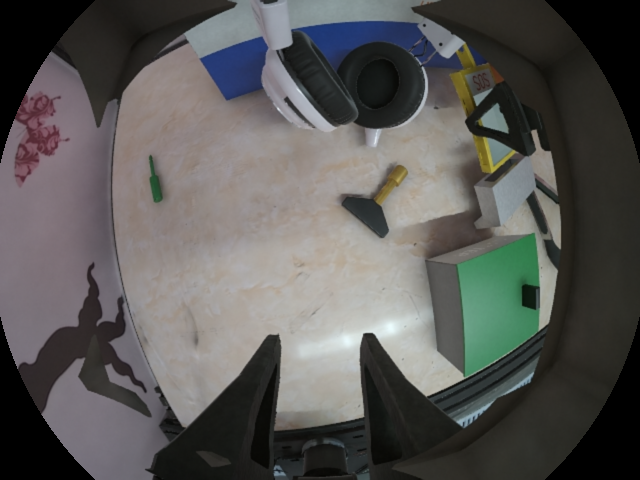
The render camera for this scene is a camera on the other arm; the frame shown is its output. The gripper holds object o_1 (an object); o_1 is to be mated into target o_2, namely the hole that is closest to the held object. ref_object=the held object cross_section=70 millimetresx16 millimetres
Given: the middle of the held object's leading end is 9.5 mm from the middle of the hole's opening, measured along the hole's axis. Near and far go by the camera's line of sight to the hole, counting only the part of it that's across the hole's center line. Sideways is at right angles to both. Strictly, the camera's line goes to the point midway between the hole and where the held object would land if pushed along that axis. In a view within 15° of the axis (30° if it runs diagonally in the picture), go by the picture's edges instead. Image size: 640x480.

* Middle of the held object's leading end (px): [500, 161]
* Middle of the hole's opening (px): [502, 169]
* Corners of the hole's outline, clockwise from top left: [483, 181], [509, 158], [519, 159], [494, 181]
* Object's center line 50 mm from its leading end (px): [490, 123]
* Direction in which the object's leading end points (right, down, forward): [0.49, 0.77, 0.41]
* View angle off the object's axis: 68.2 deg
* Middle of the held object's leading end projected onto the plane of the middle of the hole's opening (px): [502, 168]
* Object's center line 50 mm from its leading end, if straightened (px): [487, 124]

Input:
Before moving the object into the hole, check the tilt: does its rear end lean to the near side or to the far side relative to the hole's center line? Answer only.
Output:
Near side

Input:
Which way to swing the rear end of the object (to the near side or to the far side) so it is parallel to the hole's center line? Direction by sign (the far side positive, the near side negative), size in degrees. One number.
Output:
+3.6

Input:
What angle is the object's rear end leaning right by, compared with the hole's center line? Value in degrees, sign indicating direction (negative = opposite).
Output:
+5.3

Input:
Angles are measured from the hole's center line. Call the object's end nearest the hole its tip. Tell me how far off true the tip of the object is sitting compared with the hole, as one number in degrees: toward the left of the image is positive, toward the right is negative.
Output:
5.3°

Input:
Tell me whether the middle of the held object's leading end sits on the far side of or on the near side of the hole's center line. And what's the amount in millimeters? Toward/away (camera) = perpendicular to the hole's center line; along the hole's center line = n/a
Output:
Can't tell exactly from this view: somewhere between 8.0 mm to the near side and 7.0 mm to the far side. A closer look or another angle would help.
